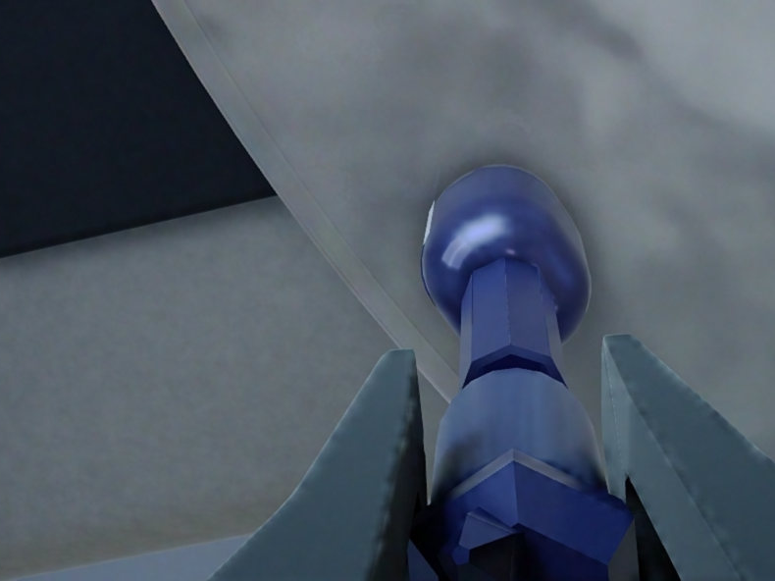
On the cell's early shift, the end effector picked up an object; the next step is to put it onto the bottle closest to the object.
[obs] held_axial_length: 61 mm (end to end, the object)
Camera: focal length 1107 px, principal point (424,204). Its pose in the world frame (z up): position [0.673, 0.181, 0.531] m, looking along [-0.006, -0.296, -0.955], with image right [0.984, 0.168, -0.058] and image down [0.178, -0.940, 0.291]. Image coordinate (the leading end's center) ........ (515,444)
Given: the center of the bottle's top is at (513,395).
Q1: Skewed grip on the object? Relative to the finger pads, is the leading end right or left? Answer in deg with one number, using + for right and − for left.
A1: 2
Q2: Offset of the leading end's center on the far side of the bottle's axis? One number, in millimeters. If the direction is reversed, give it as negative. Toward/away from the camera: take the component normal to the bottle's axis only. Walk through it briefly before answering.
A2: Leading end at (515,444), bottle at (513,395)
Gap along the axis ≈ 15.4 mm
Pushed straight on, it lands at (513,391)
Its miss has a component of 3.3 px to the near side
Scale that way ≈ 6.28 px/mm
Offset = 3.3 / 6.28 = 0.5 mm
Final answer: -0.5
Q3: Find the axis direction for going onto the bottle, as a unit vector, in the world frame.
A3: [0.00, 0.00, -1.00]
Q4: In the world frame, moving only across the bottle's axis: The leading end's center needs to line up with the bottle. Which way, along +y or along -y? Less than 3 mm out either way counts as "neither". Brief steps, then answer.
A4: Move right ≈ 0.0 mm, along [0.97, 0.23, 0.00]
Move to the far side ≈ 0.5 mm, along [0.23, -0.97, 0.00]
y: 0.0 × 0.23 + 0.5 × -0.97 = -0.5 mm
Final answer: neither
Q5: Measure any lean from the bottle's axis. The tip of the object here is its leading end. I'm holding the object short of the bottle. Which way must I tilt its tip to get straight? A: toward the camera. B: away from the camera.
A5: A
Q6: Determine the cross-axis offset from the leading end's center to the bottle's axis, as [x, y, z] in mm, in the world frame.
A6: [0.1, -0.5, 0.0]
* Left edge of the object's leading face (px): (437,447)
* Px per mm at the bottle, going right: 6.9
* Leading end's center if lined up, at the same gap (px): (516,448)
